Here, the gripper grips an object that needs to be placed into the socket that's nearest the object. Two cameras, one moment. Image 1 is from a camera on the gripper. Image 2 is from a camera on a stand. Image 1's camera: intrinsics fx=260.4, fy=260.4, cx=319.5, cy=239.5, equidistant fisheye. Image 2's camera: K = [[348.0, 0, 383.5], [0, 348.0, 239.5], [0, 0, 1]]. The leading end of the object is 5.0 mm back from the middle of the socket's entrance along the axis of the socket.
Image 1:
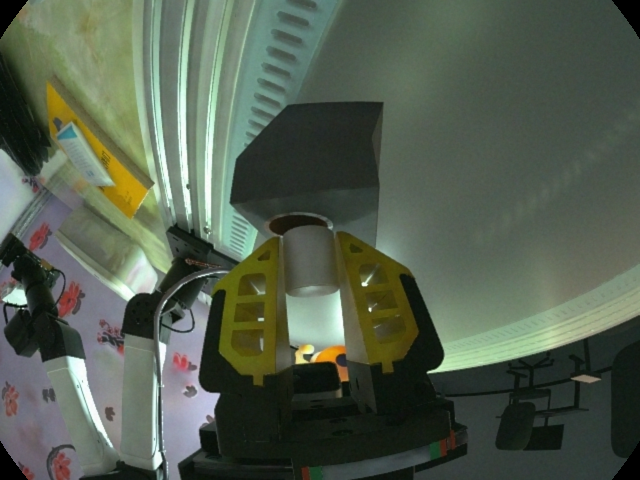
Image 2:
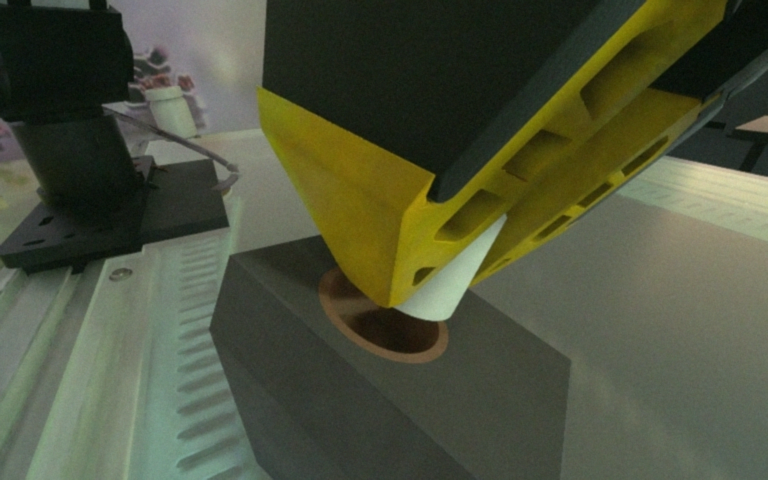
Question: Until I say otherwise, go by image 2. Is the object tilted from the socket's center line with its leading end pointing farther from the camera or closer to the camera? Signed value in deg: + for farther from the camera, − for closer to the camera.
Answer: -5
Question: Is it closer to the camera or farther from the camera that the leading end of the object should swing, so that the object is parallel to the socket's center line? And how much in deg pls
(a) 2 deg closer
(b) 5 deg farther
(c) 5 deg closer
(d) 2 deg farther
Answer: b
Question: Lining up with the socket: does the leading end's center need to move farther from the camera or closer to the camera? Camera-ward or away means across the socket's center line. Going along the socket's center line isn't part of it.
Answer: closer
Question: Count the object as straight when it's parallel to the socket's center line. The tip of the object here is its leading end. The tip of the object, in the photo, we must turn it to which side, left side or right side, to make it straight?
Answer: left
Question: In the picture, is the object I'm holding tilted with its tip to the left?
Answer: No
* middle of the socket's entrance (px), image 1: (298, 227)
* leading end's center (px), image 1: (308, 237)
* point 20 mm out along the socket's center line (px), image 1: (298, 269)
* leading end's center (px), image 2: (406, 287)
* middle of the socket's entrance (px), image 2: (385, 306)
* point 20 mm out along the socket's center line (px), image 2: (423, 235)
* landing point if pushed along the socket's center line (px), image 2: (398, 303)
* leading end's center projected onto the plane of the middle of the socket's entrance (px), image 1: (308, 227)
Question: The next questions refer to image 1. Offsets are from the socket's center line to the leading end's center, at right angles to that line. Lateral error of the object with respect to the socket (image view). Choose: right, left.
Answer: Right
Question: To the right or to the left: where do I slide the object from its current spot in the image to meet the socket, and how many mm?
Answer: To the left, 4.6 mm
